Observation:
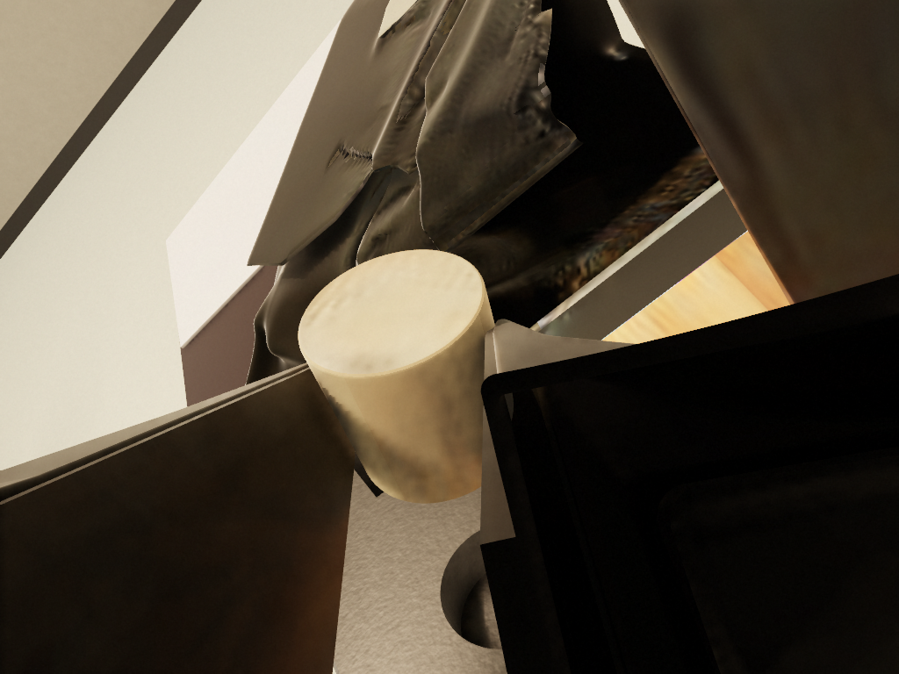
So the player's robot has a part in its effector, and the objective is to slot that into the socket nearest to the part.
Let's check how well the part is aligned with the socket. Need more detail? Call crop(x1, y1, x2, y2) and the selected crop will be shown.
crop(190, 174, 690, 674)
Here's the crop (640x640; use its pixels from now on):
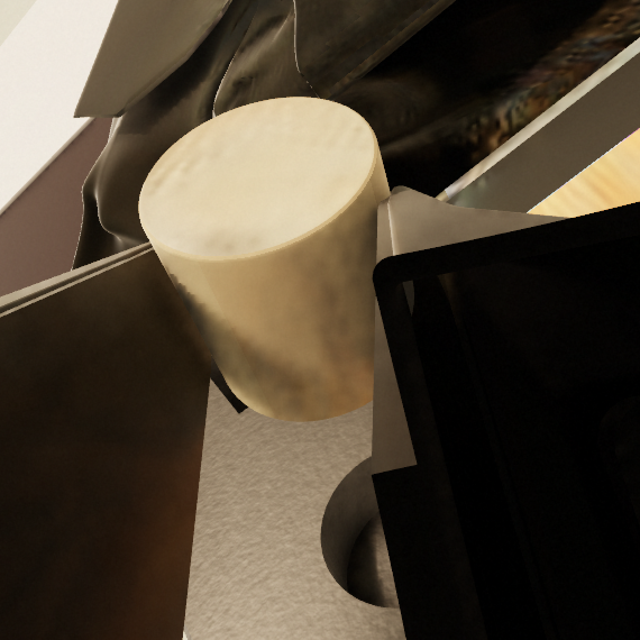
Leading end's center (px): (320, 334)
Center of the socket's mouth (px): (405, 518)
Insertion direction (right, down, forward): [0.33, 0.77, 0.54]
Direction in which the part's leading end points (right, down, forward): [0.24, 0.73, 0.64]
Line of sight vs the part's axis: 42 degrees
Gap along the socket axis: 39.8 mm
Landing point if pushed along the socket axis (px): (401, 503)
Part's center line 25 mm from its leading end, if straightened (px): (249, 188)
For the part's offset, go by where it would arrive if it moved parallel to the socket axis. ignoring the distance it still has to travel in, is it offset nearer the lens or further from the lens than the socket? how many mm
further from the lens, 2.8 mm
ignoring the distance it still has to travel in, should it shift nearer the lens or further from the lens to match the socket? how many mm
nearer the lens, 2.8 mm
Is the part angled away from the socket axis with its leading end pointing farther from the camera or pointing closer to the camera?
Farther
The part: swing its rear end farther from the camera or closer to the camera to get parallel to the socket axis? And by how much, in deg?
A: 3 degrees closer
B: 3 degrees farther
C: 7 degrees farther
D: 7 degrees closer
C
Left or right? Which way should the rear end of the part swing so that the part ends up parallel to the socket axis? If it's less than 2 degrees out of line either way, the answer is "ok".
Left
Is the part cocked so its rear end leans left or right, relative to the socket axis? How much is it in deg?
Right, 3 degrees
